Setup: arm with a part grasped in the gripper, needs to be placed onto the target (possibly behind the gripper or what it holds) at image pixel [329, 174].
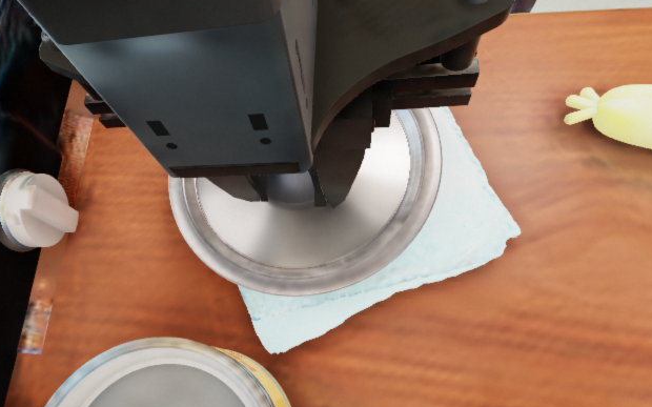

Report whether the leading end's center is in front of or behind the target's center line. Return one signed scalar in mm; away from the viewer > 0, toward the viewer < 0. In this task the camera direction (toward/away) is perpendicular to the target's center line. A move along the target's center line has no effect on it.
-1
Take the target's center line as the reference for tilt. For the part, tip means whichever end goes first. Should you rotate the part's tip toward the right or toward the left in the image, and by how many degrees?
Toward the left, 3.3°
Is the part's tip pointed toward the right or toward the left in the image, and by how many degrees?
Toward the right, 3.3°
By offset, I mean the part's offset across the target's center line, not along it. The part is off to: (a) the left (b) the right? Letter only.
a
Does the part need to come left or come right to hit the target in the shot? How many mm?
Right, 12 mm
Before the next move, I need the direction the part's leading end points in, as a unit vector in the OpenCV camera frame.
[0.20, 0.28, 0.94]
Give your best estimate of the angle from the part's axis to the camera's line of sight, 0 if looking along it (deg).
28.3°
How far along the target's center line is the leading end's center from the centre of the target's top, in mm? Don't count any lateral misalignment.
13 mm
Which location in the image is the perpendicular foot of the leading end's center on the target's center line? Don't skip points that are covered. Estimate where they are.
(329, 159)
